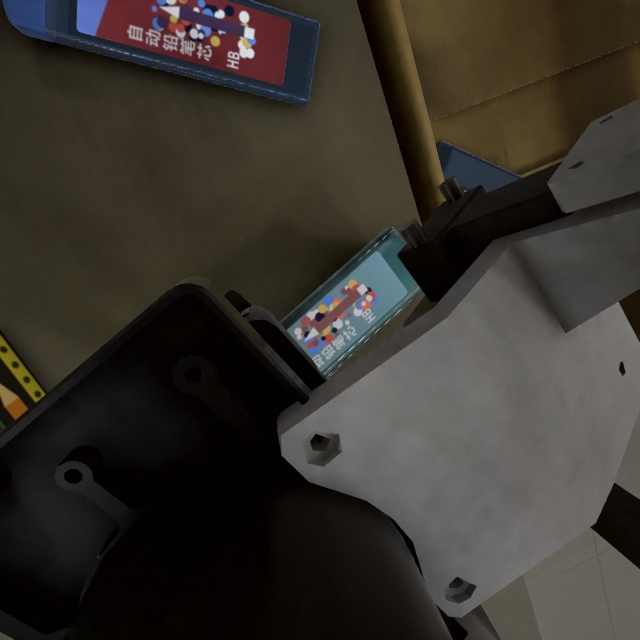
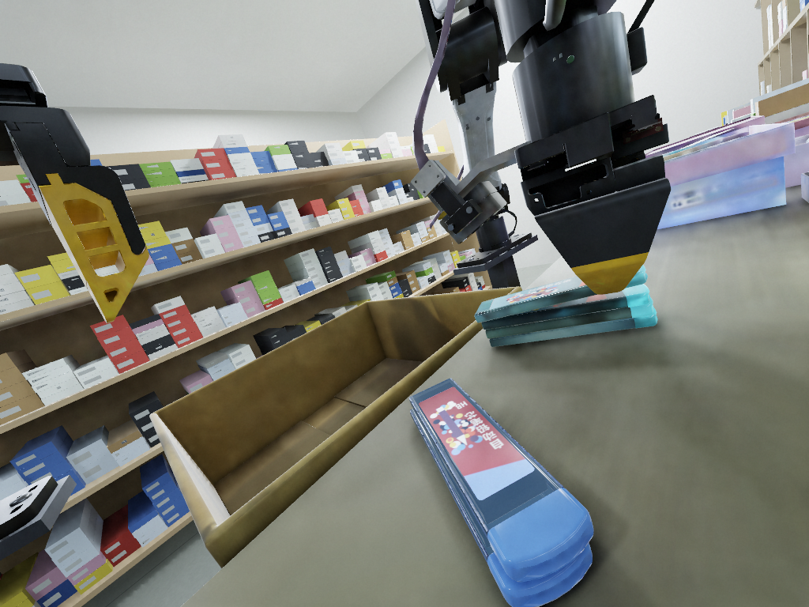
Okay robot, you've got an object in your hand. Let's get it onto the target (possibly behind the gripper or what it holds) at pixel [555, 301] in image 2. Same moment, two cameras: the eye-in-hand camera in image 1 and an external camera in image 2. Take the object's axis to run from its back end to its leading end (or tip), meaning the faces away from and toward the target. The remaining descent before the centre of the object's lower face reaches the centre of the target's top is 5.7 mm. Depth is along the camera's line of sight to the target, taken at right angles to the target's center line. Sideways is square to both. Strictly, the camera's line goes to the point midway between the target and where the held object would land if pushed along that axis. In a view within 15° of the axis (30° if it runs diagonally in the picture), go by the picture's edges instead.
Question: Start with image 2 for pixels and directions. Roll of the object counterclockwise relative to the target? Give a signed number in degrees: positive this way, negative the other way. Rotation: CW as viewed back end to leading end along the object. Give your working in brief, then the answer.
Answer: Across its leading end, its midline runs from (481, 316) to (646, 275)
Matched to the target, that would run from (480, 317) to (645, 274)
So it's rolled about 2° clockwise
So: -2
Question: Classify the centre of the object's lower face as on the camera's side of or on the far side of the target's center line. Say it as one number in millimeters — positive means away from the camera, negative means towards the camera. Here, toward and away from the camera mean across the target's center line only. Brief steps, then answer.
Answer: Image 2: leading end at (553, 298), target at (555, 301)
Image 1: leading end at (312, 336), target at (320, 346)
Let g be the gap along the axis, d the offset away from image 2's camera, and s the offset to the right in image 2
s ≈ -1.4 mm
In image 2 it looks 2.5 mm out along the axis: 0.94 g + 0.34 d = 2.5
In image 1 it looks -5.9 mm out along the axis: 0.35 g + 0.92 d + 0.18 s = -5.9
Solving: g = 5.7 mm, d = -8.3 mm
So: -8.3
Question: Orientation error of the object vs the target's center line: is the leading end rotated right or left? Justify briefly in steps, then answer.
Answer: Leading end at (553, 298)
10 mm back along its center line: (548, 286)
If it were straight, that would be at (550, 286)
The difference has a component of 1.2 px left
At about 1.5 px/mm, that's 1.2 / 1.5 = 0.8 mm
Its back end leans asin(0.8 / 10) = 5° that way, so its leading end points right
So: right
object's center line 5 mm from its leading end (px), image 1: (315, 338)
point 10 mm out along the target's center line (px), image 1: (324, 353)
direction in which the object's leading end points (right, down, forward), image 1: [-0.25, -0.16, 0.96]
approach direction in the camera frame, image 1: [-0.19, -0.22, 0.96]
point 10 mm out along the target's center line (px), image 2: (552, 289)
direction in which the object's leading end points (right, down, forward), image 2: [0.40, 0.90, 0.19]
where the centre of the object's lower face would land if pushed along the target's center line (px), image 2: (554, 305)
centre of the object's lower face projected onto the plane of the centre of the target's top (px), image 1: (310, 333)
